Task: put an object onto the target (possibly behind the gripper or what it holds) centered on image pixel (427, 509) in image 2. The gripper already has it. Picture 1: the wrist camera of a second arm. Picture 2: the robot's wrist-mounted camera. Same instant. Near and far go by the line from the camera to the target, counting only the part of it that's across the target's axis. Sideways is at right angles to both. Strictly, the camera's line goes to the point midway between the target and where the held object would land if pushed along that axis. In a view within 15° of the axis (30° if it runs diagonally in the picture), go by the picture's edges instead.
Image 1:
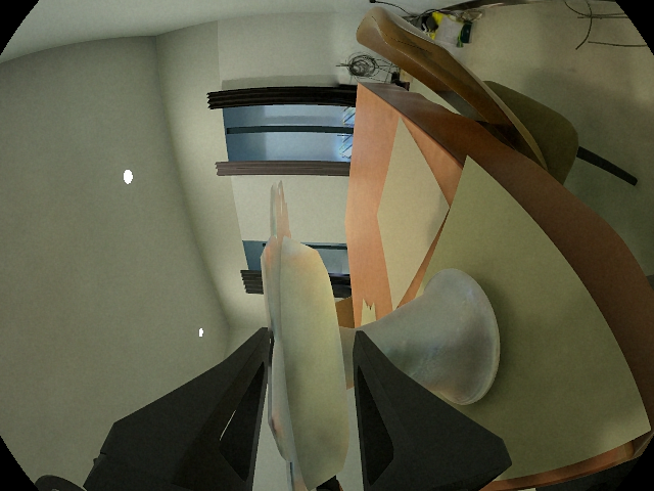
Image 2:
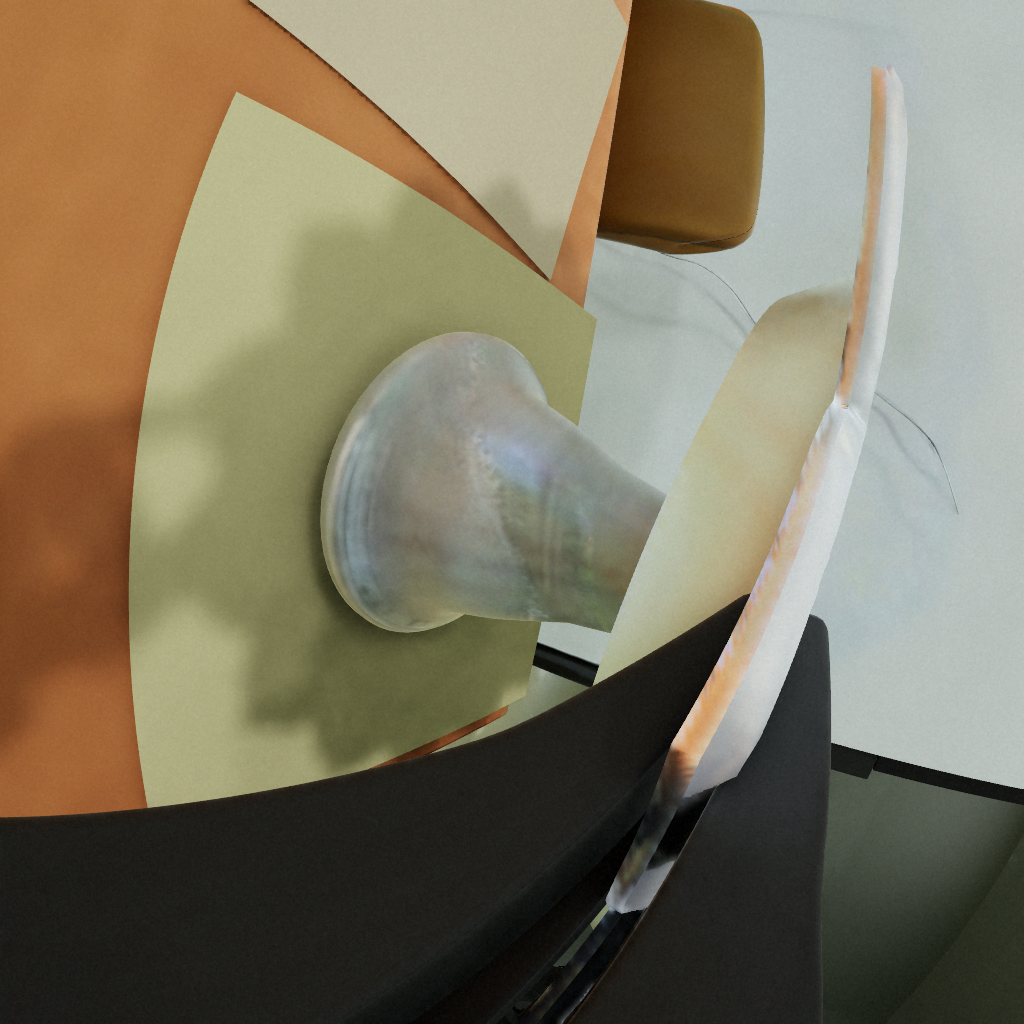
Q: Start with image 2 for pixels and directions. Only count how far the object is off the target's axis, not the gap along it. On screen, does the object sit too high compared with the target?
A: Yes

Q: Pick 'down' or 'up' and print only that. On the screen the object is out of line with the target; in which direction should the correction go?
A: down

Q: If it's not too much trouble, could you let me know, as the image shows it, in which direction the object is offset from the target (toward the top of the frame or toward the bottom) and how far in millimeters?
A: Toward the top of the frame, 13 mm

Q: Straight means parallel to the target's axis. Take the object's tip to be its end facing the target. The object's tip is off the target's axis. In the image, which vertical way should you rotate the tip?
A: Down

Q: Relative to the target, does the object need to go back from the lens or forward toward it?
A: Back from the lens, 3 mm.
